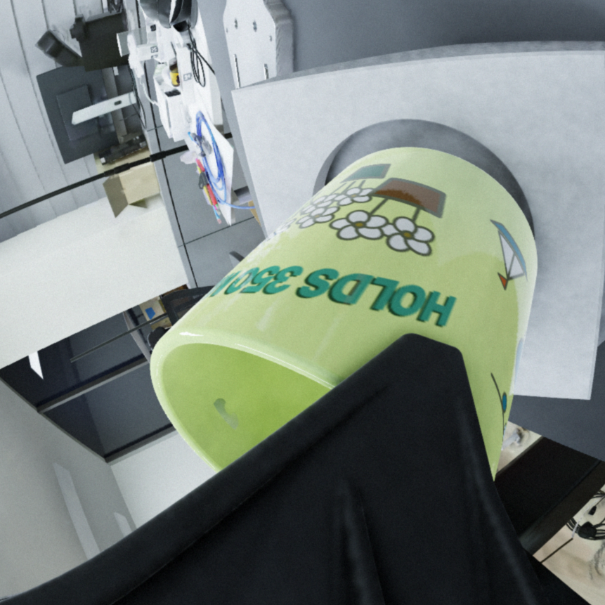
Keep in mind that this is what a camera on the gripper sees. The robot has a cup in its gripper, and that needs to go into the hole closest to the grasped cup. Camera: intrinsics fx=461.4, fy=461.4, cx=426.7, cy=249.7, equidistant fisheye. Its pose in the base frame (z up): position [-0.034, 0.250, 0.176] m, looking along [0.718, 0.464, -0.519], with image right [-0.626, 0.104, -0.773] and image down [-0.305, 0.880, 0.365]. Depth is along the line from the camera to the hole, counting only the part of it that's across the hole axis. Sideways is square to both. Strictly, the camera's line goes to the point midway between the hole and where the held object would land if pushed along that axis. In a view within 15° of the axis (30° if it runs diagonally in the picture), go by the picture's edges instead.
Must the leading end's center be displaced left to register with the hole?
yes
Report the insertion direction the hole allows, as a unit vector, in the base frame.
[0.57, 0.00, -0.83]
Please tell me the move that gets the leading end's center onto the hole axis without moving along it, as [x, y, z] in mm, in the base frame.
[3.8, -4.2, 2.6]
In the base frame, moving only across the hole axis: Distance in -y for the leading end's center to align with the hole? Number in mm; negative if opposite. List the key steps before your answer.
Move right ≈ -6.2 mm, along [-0.68, 0.57, -0.46]
Move away from the camera ≈ -0.8 mm, along [0.47, 0.82, 0.32]
y: -6.2 × 0.57 + -0.8 × 0.82 = -4.2 mm
Answer: 4.2
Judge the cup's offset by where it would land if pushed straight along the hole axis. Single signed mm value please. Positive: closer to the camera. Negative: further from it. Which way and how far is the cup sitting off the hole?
-0.8
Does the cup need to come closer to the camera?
Yes.
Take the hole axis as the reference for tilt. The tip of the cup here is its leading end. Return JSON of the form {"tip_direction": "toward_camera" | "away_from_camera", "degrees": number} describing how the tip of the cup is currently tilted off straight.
{"tip_direction": "toward_camera", "degrees": 3}
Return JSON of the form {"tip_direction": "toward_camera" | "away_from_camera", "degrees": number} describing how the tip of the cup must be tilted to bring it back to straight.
{"tip_direction": "away_from_camera", "degrees": 3}
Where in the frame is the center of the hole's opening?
[415, 235]
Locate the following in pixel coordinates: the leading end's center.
[423, 253]
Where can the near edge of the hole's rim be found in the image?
[476, 139]
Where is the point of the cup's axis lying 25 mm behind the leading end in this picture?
[400, 293]
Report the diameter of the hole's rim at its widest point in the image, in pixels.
234 px
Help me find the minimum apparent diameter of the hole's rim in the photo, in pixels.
198 px
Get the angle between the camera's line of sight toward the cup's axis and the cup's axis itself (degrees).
37 degrees
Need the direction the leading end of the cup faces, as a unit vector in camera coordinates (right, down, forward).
[0.29, -0.52, 0.80]
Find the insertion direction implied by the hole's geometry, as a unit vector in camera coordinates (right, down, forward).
[0.28, -0.47, 0.83]
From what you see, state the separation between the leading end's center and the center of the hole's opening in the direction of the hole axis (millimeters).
6.1 mm
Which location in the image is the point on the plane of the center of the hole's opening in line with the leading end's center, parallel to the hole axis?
[428, 245]
